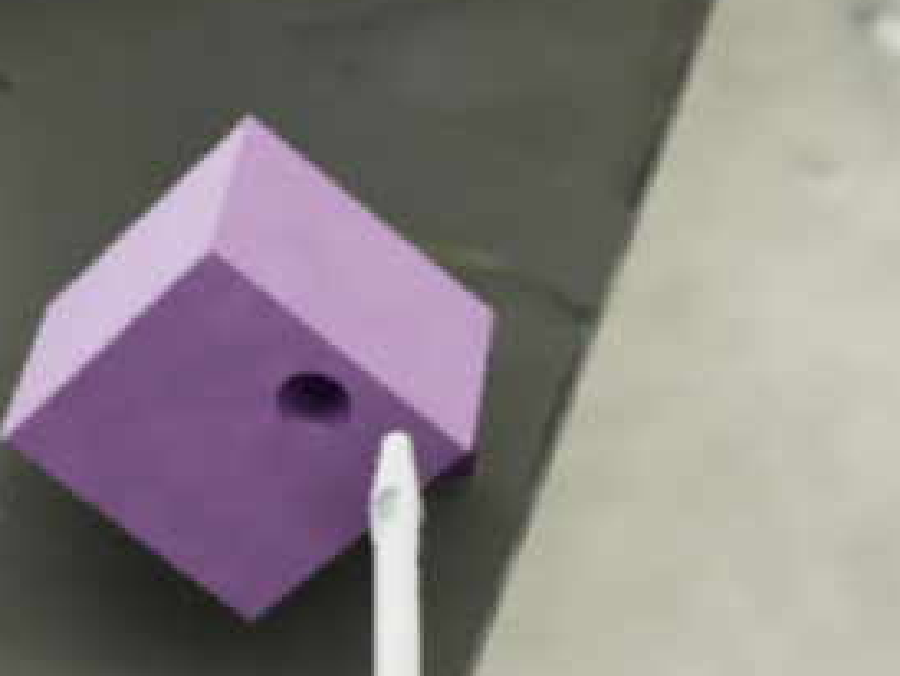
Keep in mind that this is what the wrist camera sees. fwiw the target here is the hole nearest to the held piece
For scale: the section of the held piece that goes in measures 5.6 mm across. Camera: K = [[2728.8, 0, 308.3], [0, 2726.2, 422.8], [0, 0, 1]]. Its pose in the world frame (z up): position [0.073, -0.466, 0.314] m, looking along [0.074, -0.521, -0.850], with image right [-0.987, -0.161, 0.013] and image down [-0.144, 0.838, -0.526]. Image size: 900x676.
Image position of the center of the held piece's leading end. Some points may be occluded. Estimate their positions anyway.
[396, 442]
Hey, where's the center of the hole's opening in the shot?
[313, 403]
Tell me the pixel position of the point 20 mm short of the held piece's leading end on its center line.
[398, 561]
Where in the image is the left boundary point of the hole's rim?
[276, 394]
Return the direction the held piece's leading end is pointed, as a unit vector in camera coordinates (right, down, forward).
[0.02, -0.61, 0.79]
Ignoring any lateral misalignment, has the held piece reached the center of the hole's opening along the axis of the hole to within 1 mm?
no
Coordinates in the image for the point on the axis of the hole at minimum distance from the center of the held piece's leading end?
[302, 450]
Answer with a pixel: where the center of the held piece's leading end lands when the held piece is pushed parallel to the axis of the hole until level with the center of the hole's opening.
[406, 394]
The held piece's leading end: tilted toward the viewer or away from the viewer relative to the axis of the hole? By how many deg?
1.6° away
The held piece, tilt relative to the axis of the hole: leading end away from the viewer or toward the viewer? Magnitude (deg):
1.6° away
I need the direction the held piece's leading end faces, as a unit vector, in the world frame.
[0.13, -0.93, -0.35]
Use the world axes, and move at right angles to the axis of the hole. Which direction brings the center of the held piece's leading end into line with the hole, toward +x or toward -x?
+x
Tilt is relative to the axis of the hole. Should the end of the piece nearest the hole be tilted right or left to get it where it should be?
right
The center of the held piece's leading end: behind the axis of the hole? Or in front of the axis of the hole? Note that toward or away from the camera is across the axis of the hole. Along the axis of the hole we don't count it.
in front
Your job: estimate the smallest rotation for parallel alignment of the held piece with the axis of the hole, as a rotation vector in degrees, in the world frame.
[-1, 3, -7]
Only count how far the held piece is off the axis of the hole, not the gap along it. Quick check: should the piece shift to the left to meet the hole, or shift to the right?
It should shift to the left.
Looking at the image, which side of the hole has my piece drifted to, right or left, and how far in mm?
Right, 10.0 mm
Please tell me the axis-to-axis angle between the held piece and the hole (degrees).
7.5
